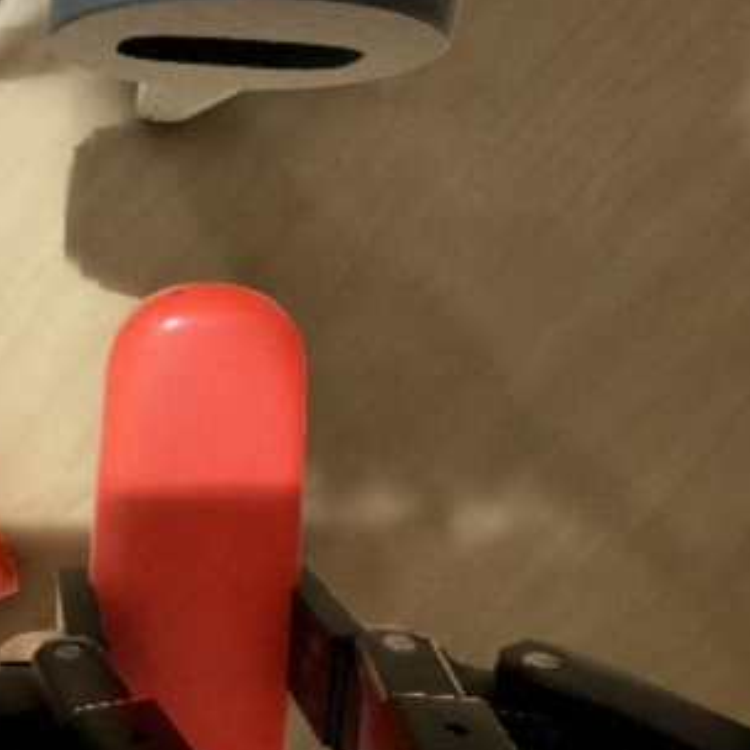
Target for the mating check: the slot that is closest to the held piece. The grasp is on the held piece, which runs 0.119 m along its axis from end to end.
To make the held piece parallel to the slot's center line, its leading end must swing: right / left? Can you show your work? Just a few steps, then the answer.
Leading end at [207, 283]
50 mm back along its center line: [191, 544]
If it were straight, that would be at [170, 541]
The difference has a component of 21.1 px right
At about 5.17 px/mm, that's 21.1 / 5.17 = 4.1 mm
Its back end leans asin(4.1 / 50) = 5° that way, so its leading end points left
=> right
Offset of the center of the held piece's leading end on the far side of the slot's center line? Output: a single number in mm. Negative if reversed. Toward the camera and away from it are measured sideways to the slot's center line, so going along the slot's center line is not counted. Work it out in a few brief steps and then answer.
Leading end at [207, 283], slot at [236, 53]
Gap along the axis ≈ 34.0 mm
Pushed straight in, it lands at [237, 71]
Its miss has a component of 17.8 px farther from the camera
Scale that way ≈ 1.44 px/mm
Offset = 17.8 / 1.44 = 12.4 mm
=> +12.4
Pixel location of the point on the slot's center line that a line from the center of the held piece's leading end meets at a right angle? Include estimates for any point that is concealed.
[204, 285]
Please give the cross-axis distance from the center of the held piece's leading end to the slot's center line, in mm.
12.4
